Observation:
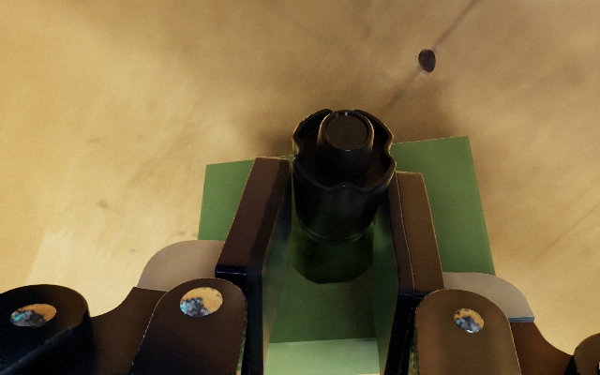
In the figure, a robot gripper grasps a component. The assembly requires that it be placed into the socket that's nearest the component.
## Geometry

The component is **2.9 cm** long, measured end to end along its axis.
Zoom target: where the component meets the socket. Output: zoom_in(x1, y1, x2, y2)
zoom_in(250, 80, 500, 330)
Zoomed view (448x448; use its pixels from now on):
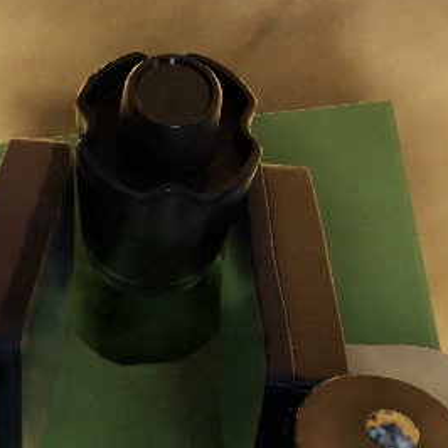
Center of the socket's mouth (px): x=147, y=291
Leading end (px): x=148, y=238
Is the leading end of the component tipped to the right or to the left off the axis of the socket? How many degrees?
12 deg left
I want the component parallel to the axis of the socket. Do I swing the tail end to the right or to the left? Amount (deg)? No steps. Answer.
12 deg left
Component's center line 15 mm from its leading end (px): x=160, y=169
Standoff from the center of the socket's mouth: 13.6 mm
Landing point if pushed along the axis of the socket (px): x=164, y=291
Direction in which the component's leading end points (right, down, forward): [-0.03, 0.52, 0.85]
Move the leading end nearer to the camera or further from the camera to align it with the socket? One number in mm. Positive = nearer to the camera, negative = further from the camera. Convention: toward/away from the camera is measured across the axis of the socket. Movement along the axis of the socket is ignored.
-0.7
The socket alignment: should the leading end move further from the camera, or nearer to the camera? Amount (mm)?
0.7 mm further
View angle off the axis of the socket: 28 deg
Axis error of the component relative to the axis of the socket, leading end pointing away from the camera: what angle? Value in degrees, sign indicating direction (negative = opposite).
+4
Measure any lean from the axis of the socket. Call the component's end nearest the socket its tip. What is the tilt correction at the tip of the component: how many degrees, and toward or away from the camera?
4° toward the camera
